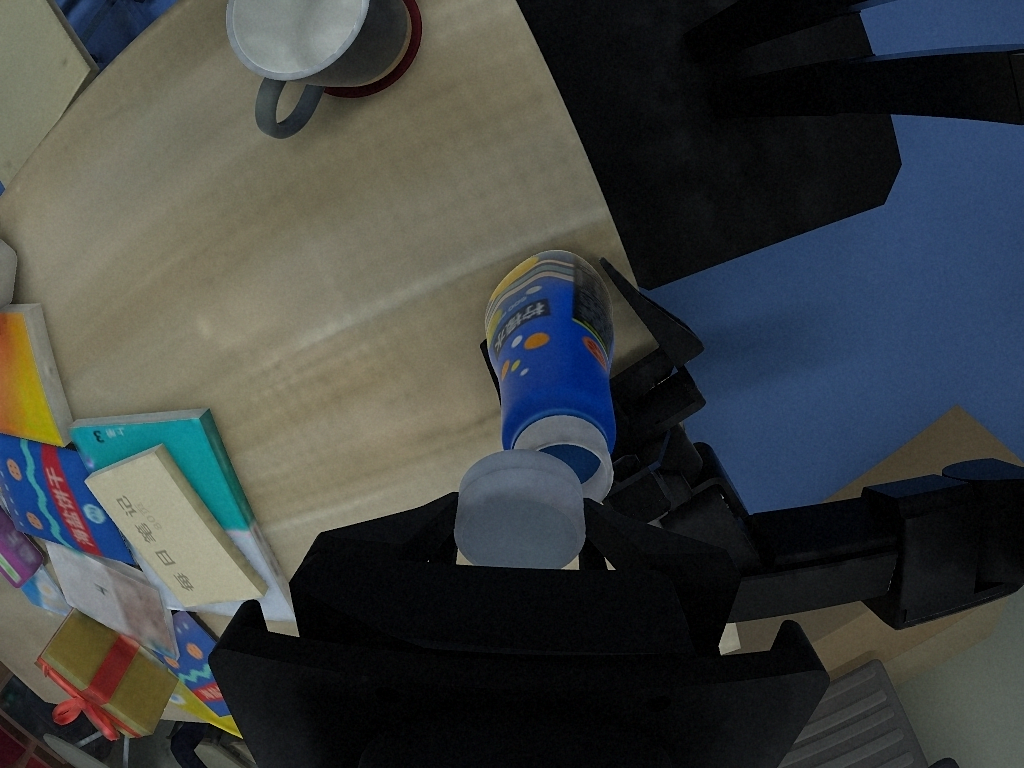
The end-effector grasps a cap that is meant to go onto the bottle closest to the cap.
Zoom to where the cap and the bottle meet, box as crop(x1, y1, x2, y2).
crop(330, 310, 660, 640)
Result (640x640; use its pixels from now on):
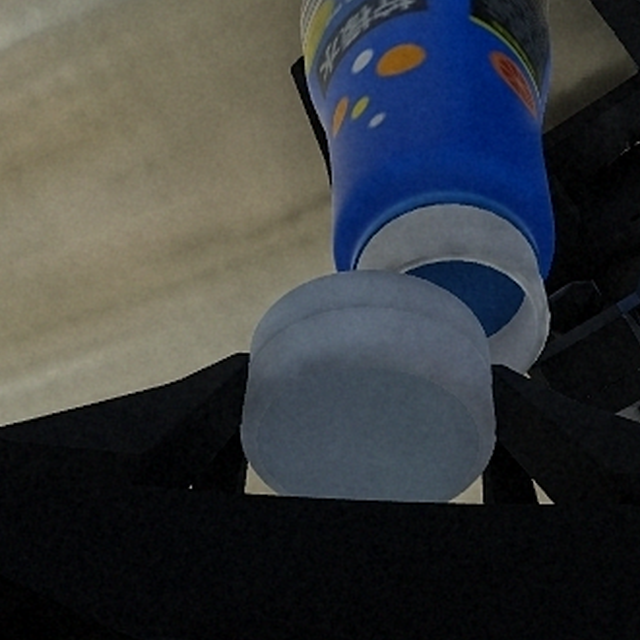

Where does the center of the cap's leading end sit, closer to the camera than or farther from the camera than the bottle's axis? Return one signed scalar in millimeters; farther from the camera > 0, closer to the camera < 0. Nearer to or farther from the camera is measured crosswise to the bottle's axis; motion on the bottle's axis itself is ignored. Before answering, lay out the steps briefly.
Leading end at [369, 360], bottle at [450, 332]
Gap along the axis ≈ 5.8 mm
Pushed straight on, it lands at [370, 340]
Its miss has a component of 6.0 px farther from the camera
Scale that way ≈ 4.51 px/mm
Offset = 6.0 / 4.51 = 1.3 mm
=> 1.3

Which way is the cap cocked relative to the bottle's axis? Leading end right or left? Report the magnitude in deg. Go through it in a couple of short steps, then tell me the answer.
Leading end at [369, 360]
20 mm back along its center line: [367, 447]
If it were straight, that would be at [367, 439]
The difference has a component of 0.4 px right
At about 6.39 px/mm, that's 0.4 / 6.39 = 0.1 mm
Its tail end leans asin(0.1 / 20) = 0° that way
=> 0°

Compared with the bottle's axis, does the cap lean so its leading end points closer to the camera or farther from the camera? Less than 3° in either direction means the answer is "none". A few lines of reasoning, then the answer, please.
Leading end at [369, 360]
20 mm back along its center line: [367, 447]
If it were straight, that would be at [367, 439]
The difference has a component of 7.3 px farther from the camera
At about 4.61 px/mm, that's 7.3 / 4.61 = 1.6 mm
Its tail end leans asin(1.6 / 20) = 5° that way, so its leading end points closer to the camera
=> Closer
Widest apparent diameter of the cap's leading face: 239 px
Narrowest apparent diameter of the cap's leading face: 173 px
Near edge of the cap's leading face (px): [364, 266]
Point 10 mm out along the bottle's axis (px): [453, 368]
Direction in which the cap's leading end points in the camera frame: [0.03, -0.51, 0.86]
